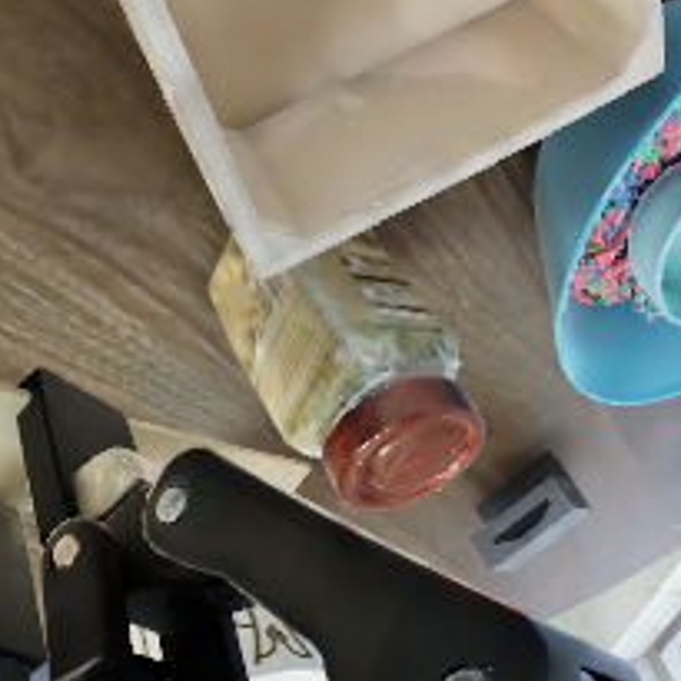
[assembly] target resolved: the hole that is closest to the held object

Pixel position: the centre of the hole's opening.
(523, 525)
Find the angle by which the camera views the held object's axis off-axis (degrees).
29
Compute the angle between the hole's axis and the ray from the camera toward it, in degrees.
15
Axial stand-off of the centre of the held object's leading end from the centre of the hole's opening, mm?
Hard to tell from nearly end-on: about 239 to 287 mm. A side view would settle it.
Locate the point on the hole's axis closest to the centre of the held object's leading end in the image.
(271, 487)
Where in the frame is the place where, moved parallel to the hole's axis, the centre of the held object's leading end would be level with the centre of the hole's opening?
(521, 534)
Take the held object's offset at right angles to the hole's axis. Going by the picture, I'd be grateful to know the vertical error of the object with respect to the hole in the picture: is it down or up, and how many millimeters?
Down, 4.1 mm
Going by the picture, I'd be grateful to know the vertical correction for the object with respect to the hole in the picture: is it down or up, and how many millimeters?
Up, 4.1 mm
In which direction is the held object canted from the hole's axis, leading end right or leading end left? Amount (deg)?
Can't tell exactly from this view: somewhere between 33 degrees left and 16 degrees right. I'd look again from closer, or from another side.
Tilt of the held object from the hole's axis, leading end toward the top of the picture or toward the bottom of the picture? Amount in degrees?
Hard to tell from this view: somewhere between 17 degrees up and 33 degrees down. I'd look again from closer, or from another side.
